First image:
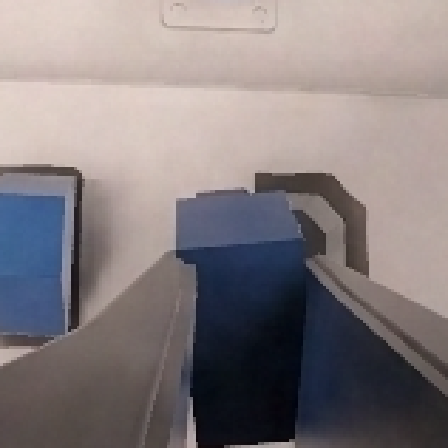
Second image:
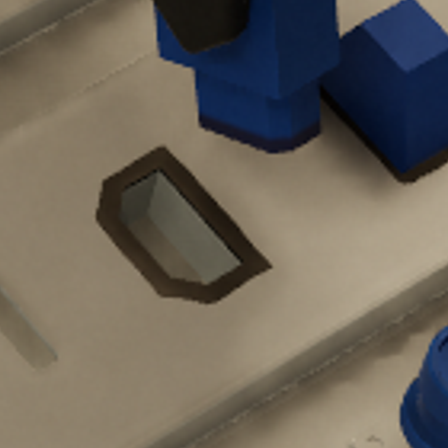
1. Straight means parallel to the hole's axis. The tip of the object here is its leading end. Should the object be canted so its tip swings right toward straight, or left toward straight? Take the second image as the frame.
Left
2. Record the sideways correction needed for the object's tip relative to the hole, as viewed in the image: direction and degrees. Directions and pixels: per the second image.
Left, 18.9°
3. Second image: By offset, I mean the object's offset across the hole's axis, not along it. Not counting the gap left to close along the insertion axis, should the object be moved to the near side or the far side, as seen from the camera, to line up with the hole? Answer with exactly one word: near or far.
near
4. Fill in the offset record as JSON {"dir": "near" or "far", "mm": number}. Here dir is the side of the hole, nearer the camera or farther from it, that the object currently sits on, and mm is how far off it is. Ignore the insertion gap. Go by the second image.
{"dir": "far", "mm": 10.8}
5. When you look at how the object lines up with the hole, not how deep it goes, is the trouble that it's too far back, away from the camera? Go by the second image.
Yes
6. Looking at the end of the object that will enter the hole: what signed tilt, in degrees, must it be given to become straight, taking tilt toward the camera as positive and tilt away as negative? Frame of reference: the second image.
-21.1°
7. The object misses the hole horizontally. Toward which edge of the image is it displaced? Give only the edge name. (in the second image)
right
